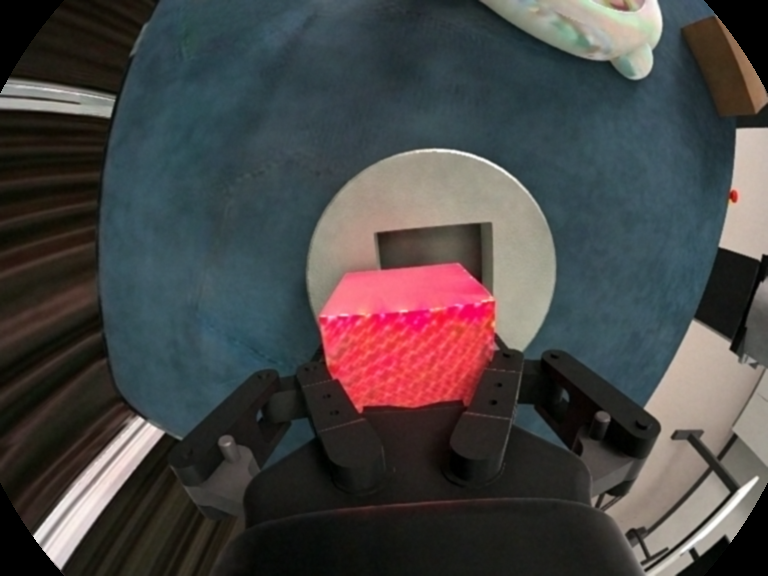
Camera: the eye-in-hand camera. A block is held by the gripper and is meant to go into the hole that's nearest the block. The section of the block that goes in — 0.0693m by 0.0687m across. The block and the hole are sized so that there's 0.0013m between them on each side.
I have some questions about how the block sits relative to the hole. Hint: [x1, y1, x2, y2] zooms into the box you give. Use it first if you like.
[270, 160, 560, 450]
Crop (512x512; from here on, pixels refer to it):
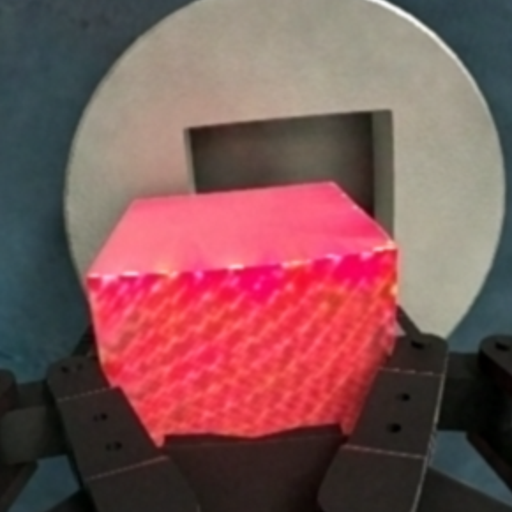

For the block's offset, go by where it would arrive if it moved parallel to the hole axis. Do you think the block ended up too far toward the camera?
No

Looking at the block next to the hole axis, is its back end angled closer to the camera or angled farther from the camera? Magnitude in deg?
closer, 2°

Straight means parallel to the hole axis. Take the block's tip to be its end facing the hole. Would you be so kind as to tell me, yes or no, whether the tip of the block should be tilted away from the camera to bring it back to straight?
No

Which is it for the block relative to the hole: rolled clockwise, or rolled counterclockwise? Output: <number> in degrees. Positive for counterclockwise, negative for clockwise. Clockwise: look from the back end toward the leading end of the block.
-1

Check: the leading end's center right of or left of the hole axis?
left

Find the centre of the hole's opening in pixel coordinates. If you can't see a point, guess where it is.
(296, 221)

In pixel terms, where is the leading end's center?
(240, 286)

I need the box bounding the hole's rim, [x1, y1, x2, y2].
[180, 109, 393, 324]

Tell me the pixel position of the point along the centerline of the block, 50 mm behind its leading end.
(245, 358)

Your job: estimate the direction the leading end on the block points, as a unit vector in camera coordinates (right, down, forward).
[0.04, -0.27, 0.96]

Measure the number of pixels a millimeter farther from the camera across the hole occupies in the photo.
2.8

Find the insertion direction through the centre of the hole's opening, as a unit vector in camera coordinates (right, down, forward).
[0.04, -0.30, 0.95]

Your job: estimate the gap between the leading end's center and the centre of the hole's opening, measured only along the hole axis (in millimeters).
2 mm

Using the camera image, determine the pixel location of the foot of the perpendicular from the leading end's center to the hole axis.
(296, 223)

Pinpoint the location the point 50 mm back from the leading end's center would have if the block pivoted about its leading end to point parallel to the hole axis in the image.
(245, 362)

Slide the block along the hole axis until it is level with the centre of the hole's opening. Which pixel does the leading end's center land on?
(240, 283)
